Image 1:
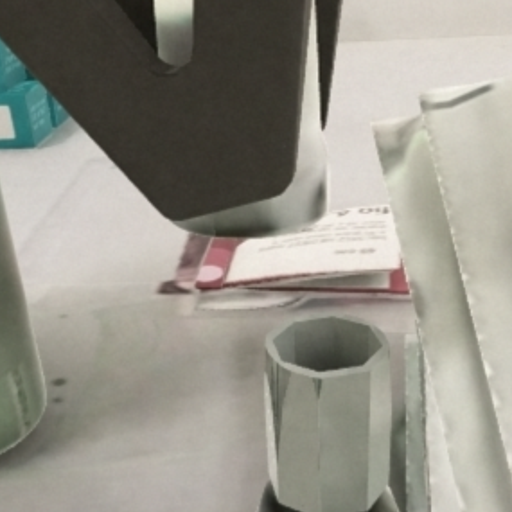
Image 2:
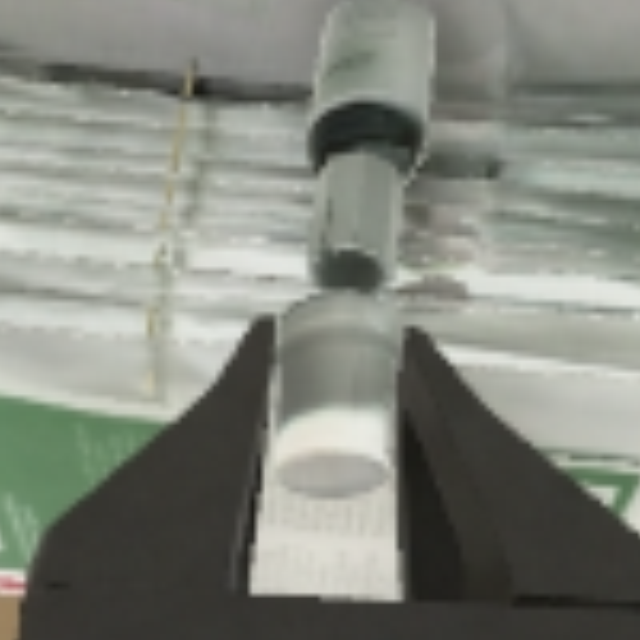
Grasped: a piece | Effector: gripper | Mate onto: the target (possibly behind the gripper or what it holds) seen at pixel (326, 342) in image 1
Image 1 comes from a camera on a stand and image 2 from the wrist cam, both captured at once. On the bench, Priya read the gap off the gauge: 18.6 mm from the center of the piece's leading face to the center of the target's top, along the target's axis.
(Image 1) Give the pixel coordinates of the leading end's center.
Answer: (245, 210)
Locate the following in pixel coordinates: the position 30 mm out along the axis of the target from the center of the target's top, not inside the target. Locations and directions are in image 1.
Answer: (323, 112)
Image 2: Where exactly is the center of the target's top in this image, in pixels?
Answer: (349, 273)
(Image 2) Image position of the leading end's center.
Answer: (341, 323)
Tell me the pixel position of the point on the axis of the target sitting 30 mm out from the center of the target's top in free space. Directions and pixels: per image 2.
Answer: (335, 408)
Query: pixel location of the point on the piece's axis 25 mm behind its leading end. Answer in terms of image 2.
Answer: (332, 451)
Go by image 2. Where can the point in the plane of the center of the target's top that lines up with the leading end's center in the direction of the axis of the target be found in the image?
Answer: (350, 240)
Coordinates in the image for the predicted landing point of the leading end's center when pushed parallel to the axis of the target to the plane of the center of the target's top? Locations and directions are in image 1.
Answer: (254, 341)
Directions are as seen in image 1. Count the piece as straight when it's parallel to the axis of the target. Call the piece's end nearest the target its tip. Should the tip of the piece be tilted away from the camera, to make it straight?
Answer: Yes
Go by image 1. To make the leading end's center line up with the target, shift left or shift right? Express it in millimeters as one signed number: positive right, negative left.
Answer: 9.6
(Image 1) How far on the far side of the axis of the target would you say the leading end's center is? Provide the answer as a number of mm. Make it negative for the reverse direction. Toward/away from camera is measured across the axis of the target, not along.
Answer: 1.0
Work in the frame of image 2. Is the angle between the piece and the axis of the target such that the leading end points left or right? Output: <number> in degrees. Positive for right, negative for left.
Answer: -2
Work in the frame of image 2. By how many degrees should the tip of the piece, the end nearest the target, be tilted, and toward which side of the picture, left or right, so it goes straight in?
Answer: 2° to the right
